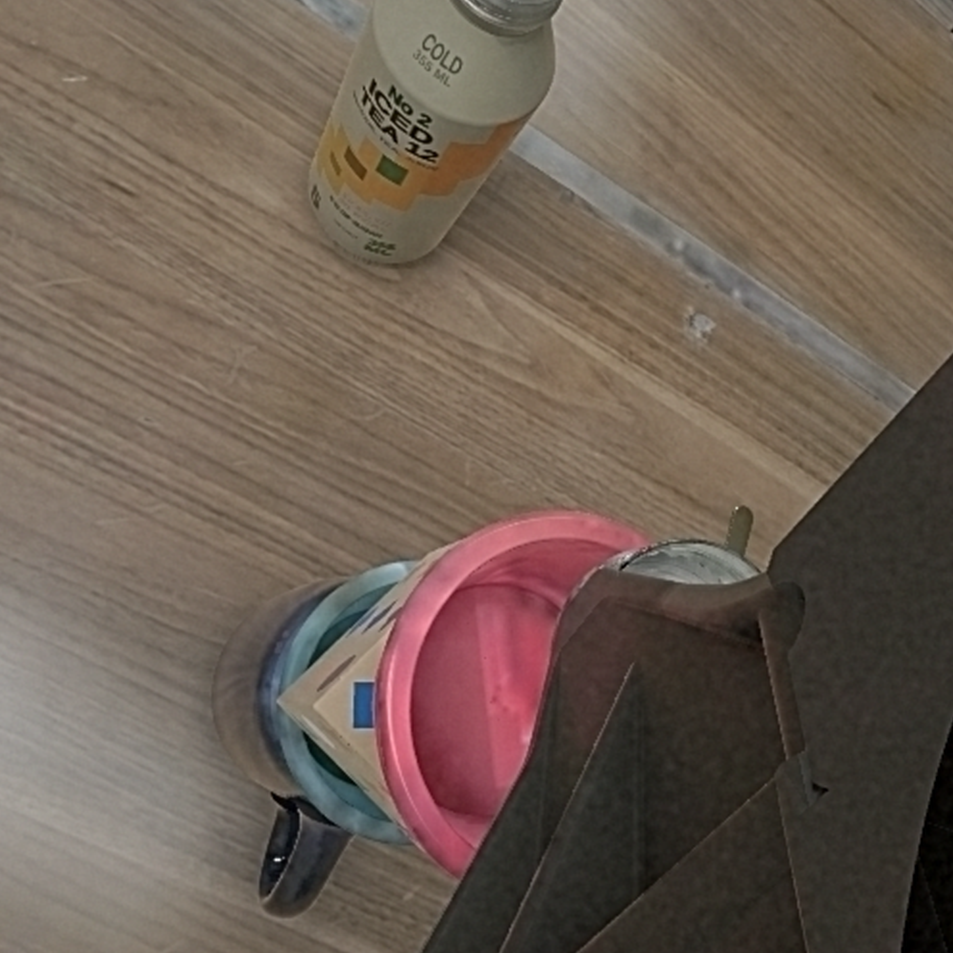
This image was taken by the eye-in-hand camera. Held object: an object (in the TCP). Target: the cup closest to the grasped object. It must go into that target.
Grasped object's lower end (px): (651, 662)
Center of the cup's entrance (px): (572, 701)
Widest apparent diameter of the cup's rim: 339 px
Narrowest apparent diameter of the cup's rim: 301 px
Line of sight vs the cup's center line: 24 deg
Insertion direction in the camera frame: [-0.42, 0.19, 0.88]
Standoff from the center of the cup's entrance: 25 mm
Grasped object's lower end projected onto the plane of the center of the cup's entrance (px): (588, 664)
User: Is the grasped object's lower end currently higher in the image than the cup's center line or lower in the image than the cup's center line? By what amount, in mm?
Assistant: 7 mm higher
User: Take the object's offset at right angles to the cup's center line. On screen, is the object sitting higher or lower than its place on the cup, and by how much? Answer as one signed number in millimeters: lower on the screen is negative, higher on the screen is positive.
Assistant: +7 mm
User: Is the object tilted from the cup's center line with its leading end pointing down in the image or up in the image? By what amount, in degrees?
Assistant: 2 deg up
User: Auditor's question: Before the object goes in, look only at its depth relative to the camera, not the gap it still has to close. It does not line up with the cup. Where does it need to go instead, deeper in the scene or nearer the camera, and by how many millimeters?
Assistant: Nearer the camera, 3 mm
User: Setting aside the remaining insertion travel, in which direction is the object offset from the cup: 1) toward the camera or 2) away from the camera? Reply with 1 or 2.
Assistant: 2
